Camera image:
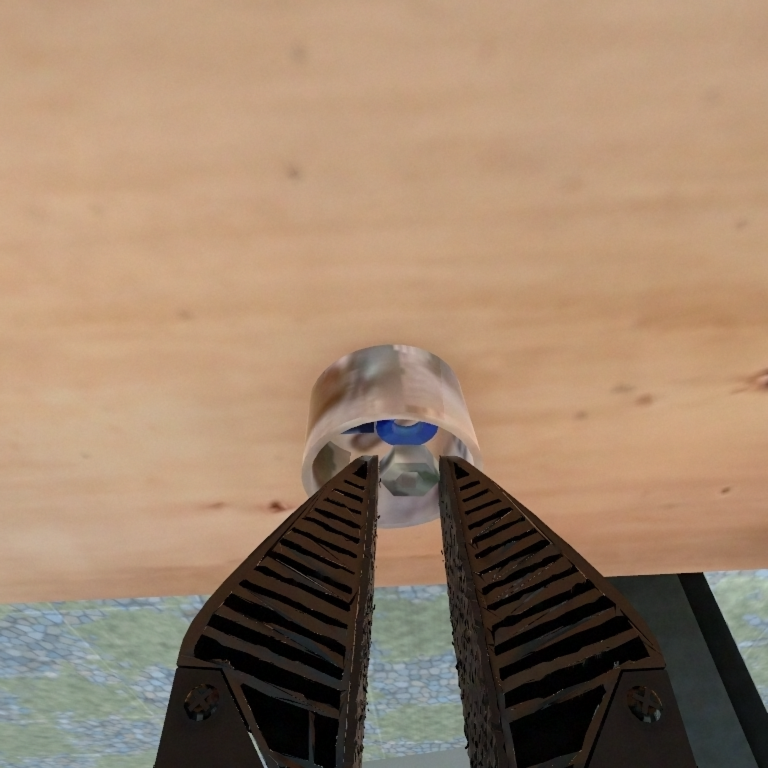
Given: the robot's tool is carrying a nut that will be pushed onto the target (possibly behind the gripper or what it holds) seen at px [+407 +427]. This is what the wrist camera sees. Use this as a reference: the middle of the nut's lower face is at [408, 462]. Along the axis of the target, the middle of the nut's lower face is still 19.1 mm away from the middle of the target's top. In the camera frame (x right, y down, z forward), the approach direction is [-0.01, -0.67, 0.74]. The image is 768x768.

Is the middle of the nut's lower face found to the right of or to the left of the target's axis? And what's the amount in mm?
Left, 0.1 mm
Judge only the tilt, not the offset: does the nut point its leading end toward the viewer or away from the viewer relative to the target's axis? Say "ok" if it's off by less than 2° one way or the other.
ok
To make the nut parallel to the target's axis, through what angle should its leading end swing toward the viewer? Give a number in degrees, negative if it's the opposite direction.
1
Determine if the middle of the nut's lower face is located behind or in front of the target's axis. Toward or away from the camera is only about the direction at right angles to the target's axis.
In front
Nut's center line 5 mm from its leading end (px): [409, 480]
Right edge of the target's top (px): [438, 425]
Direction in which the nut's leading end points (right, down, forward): [0.00, -0.66, 0.75]
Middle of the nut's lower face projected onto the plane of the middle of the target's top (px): [405, 401]
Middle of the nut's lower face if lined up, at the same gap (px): [410, 487]
